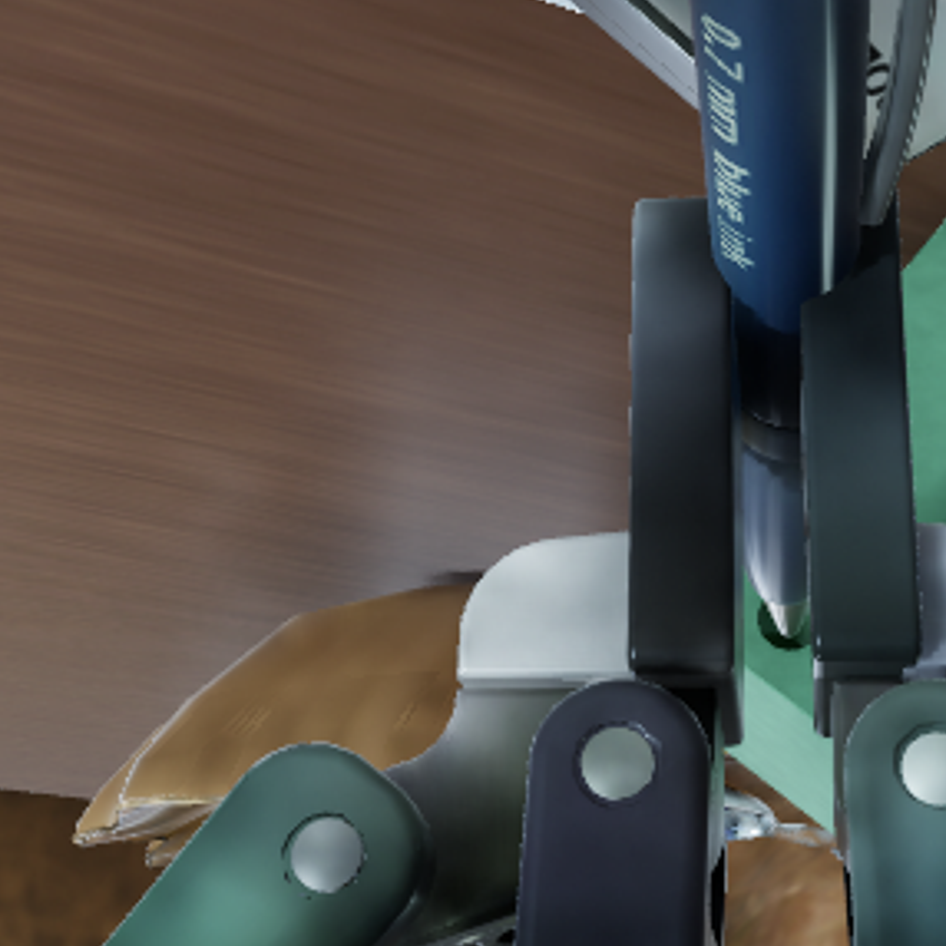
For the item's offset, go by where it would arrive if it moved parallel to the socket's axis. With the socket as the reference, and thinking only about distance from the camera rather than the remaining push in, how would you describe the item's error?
Closer to the camera than the target

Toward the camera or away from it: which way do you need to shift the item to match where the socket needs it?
Away

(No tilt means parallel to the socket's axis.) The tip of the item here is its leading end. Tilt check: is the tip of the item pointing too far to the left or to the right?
right

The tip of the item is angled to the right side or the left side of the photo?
It is angled to the right side.

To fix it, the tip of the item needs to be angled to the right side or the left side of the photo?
It needs to be angled to the left side.
